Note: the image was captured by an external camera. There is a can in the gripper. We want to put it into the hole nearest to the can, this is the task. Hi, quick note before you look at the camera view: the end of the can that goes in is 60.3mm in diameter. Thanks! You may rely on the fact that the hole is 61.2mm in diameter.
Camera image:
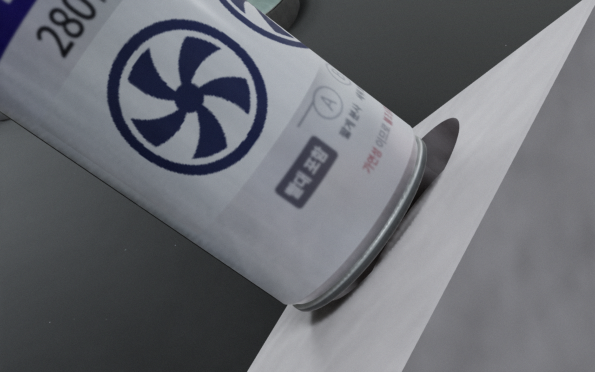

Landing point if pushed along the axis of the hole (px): (371, 232)
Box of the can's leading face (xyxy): [295, 139, 428, 312]

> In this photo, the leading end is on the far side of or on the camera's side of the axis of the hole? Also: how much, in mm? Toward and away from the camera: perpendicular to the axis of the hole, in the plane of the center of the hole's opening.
0.3 mm to the far side
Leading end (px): (358, 223)
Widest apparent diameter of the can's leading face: 209 px
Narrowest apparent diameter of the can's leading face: 61 px
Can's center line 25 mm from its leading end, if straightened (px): (285, 173)

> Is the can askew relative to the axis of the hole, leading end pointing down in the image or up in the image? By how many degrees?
1° down
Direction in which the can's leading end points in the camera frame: [0.80, 0.57, 0.20]
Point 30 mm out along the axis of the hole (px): (301, 146)

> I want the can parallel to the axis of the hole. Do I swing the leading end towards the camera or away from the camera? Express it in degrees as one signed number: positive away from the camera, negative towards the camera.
-6

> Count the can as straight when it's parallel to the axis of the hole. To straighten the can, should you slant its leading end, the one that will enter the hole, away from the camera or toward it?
toward
